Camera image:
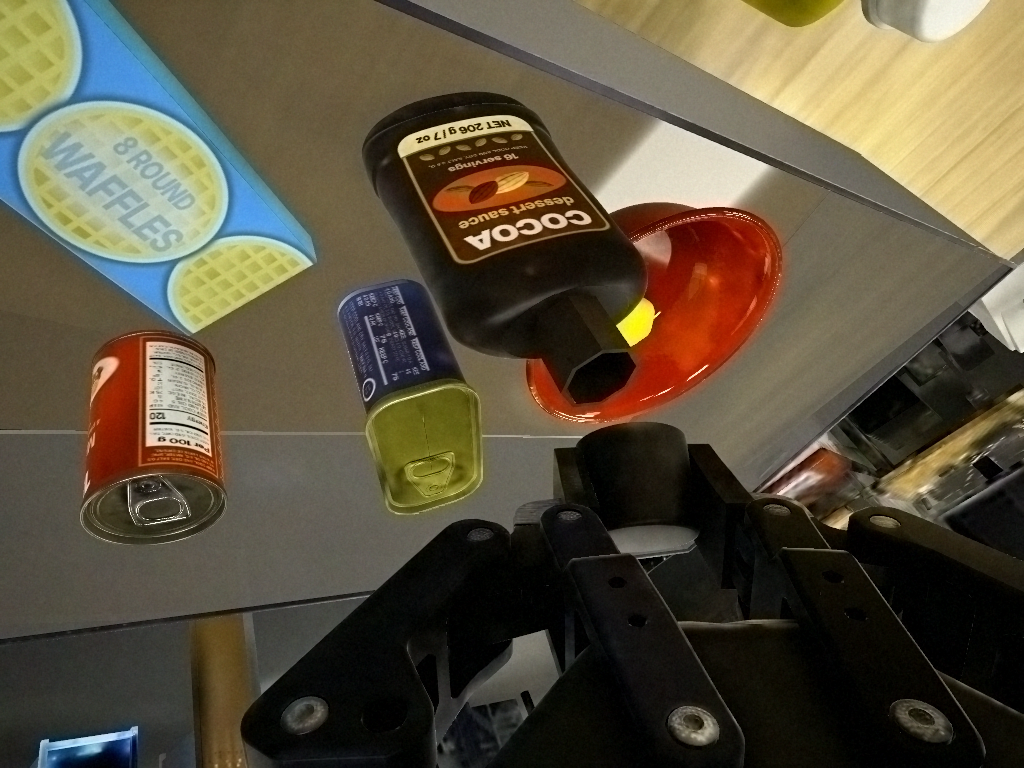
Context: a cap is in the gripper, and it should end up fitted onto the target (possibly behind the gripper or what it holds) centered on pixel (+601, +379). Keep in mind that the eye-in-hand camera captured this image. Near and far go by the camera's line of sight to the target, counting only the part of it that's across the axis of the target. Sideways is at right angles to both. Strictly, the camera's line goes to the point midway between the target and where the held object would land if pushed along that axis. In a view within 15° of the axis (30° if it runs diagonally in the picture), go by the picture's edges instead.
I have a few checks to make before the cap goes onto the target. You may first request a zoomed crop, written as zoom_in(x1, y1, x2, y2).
zoom_in(530, 270, 840, 580)
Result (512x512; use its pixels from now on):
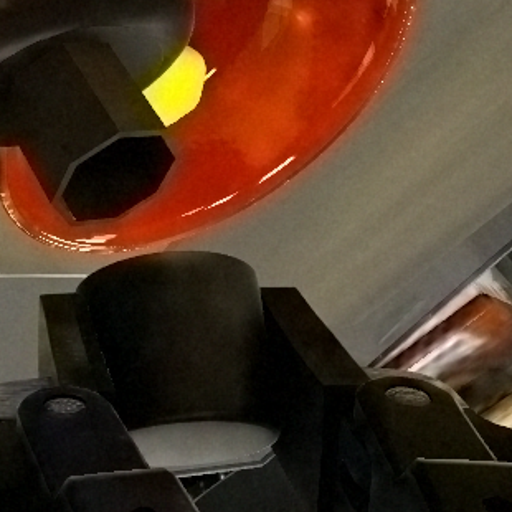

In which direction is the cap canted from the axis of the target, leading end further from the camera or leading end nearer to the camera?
nearer

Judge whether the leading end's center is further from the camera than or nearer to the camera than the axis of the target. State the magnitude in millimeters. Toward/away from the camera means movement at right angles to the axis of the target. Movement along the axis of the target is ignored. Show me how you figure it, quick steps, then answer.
Leading end at (164, 287), target at (117, 180)
Gap along the axis ≈ 19.8 mm
Pushed straight on, it lands at (112, 201)
Its miss has a component of 14.9 px further from the camera
Scale that way ≈ 3.04 px/mm
Offset = 14.9 / 3.04 = 4.9 mm
Answer: further, 4.9 mm

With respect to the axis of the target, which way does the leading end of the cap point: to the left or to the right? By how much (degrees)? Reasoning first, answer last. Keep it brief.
Leading end at (164, 287)
20 mm back along its center line: (178, 405)
If it were straight, that would be at (225, 388)
The difference has a component of 48.6 px to the left
At about 6.43 px/mm, that's 48.6 / 6.43 = 7.6 mm
Its rear end leans asin(7.6 / 20) = 22° that way, so its leading end points to the right
Answer: right, 22°

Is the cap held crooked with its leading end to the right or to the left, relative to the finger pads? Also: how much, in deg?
0°

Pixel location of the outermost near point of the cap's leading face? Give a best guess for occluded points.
(141, 253)

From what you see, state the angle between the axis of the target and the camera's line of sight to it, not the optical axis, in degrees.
57°

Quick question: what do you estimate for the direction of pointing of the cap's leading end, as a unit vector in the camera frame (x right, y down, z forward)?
[-0.02, -0.88, 0.48]

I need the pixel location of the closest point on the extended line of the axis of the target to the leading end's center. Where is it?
(171, 267)

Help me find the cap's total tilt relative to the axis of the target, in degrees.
22°
